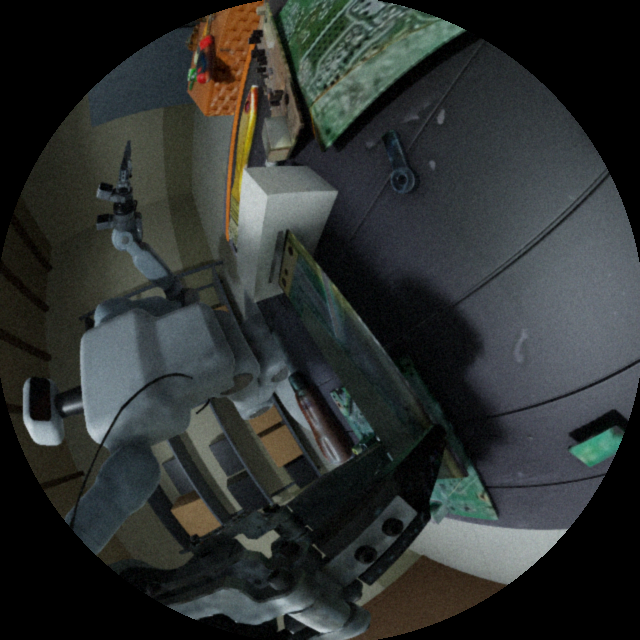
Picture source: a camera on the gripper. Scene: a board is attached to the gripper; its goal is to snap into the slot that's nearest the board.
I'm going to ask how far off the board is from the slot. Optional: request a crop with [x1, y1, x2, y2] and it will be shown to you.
[140, 120, 520, 500]
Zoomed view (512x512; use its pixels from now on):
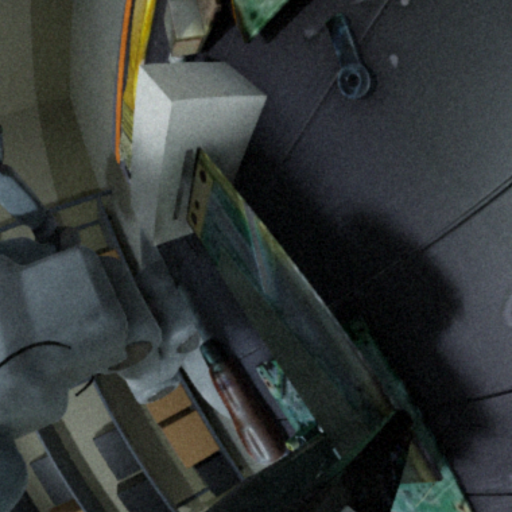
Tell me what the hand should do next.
Tilt the board's rear end 7° away from the camera, pivoting on its leading end. Shift the board 4.6 mm left. Then push it straight in.
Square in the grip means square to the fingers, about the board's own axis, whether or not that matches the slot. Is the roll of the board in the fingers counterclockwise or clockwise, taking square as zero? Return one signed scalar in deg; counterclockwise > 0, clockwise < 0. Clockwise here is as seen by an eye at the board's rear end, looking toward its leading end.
1
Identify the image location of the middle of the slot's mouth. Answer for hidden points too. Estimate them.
(181, 188)
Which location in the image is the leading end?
(191, 186)
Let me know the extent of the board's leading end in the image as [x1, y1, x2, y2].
[186, 145, 198, 219]
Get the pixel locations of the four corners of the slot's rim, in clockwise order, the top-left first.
(186, 150), (193, 148), (178, 218), (172, 220)
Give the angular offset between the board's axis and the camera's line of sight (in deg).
48°
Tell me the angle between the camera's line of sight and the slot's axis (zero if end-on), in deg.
54°
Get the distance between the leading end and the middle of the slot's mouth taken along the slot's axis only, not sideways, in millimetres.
2.4 mm
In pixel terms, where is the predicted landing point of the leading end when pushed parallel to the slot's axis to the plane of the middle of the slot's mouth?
(189, 183)
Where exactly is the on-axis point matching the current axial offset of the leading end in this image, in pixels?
(183, 191)
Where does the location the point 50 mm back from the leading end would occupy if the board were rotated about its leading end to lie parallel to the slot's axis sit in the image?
(248, 270)
